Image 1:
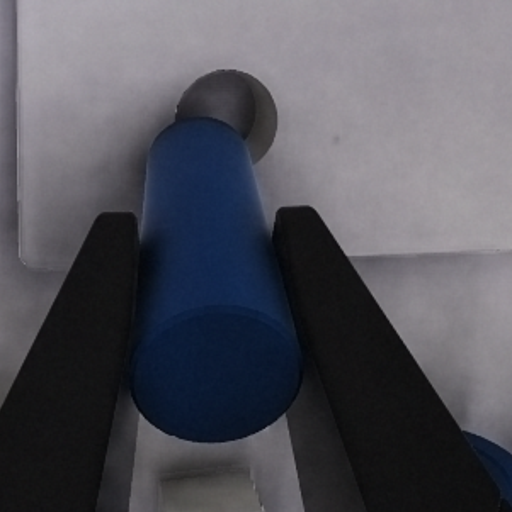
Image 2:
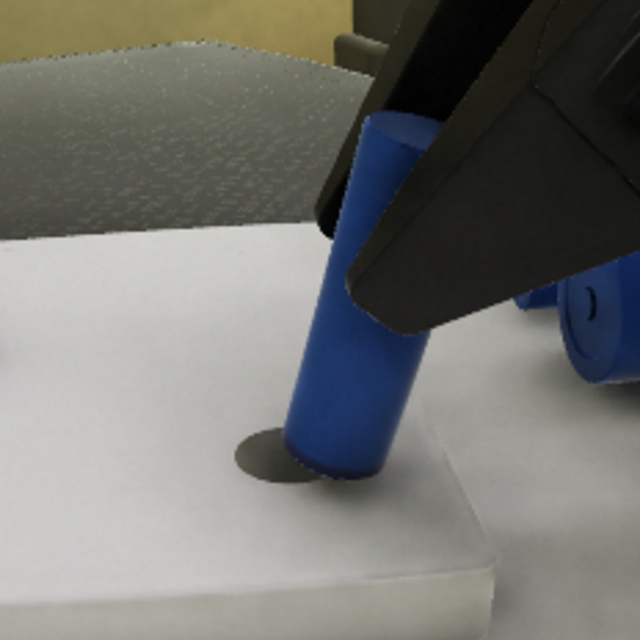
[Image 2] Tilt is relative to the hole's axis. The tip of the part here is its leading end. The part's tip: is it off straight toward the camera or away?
Away, by 6°.
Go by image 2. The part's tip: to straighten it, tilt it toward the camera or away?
Toward, by 6°.
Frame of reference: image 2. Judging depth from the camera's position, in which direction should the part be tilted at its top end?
Away from the camera's position
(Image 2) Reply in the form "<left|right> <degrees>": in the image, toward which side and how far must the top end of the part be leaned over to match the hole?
left 13
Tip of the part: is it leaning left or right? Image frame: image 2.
Left.
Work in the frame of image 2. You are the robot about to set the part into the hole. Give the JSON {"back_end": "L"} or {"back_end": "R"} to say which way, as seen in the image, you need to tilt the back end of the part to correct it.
{"back_end": "L"}
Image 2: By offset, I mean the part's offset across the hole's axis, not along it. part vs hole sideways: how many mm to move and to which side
6.6 mm, left
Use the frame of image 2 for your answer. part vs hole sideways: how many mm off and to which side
6.6 mm, right
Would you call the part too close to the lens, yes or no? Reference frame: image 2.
Yes
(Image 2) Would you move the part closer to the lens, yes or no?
No
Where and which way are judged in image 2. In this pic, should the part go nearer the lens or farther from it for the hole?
Farther
